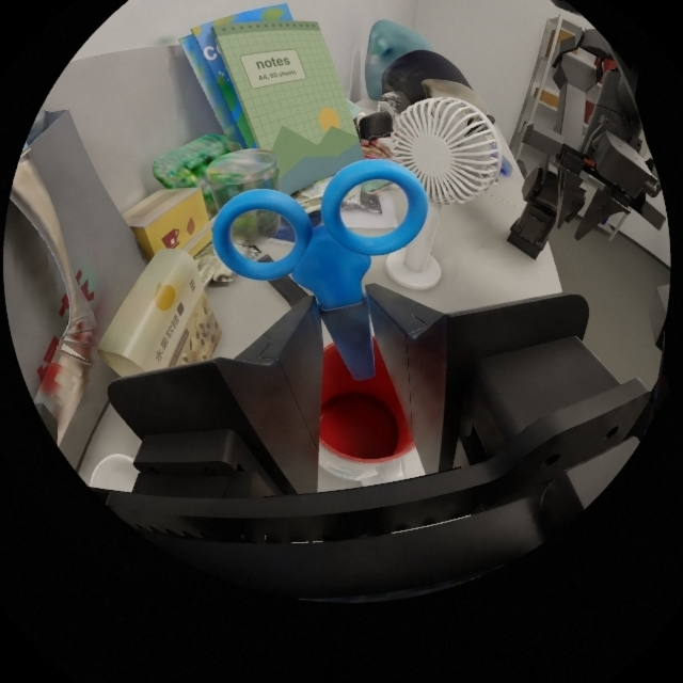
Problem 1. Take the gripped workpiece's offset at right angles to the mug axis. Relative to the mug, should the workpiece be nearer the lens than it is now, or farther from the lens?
Nearer
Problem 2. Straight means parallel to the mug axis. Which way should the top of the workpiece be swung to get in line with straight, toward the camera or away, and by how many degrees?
Away from the camera, 7°
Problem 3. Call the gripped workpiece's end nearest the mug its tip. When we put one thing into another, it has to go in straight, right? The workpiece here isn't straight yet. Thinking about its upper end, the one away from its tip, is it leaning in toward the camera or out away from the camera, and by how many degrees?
In toward the camera, 7 degrees.
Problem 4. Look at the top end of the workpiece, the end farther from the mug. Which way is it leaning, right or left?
Left
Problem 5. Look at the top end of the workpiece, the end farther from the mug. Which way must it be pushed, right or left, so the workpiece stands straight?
Right
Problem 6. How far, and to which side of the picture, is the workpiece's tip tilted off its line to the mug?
12° to the right
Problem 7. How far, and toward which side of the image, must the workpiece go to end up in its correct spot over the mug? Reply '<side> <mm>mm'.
right 6mm
